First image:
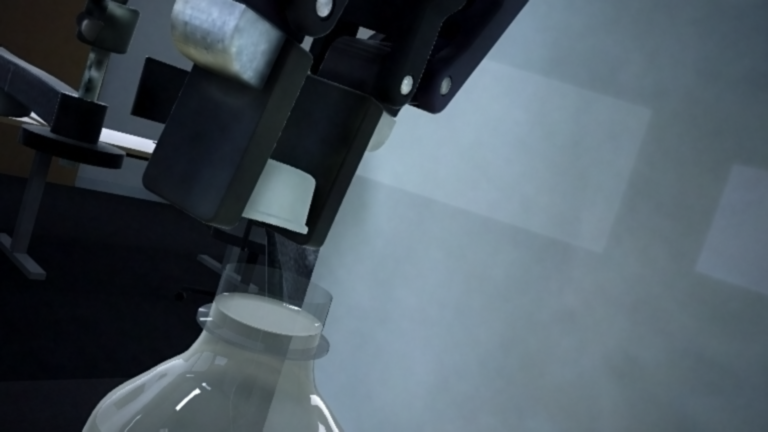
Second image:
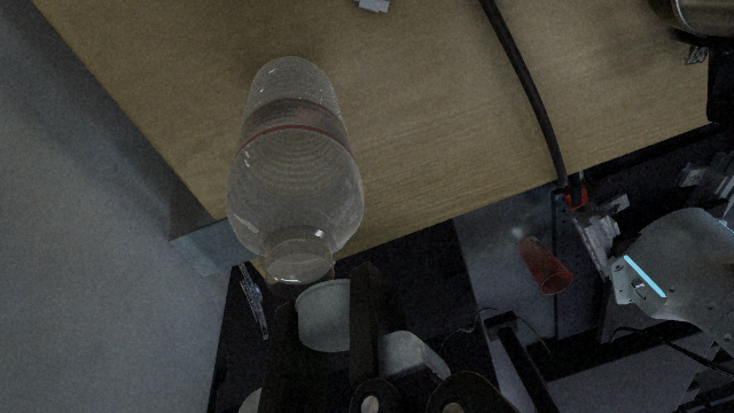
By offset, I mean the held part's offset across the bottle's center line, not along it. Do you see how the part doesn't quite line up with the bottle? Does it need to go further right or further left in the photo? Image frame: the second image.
It needs to go further left.

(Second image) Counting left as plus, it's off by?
-12.4 mm

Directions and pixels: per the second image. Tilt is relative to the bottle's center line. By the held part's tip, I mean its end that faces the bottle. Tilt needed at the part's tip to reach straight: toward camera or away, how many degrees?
Away, 9°

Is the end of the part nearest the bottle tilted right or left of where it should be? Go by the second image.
right

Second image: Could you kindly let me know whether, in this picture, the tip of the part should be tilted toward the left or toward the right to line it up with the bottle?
The tip should be tilted toward the left.
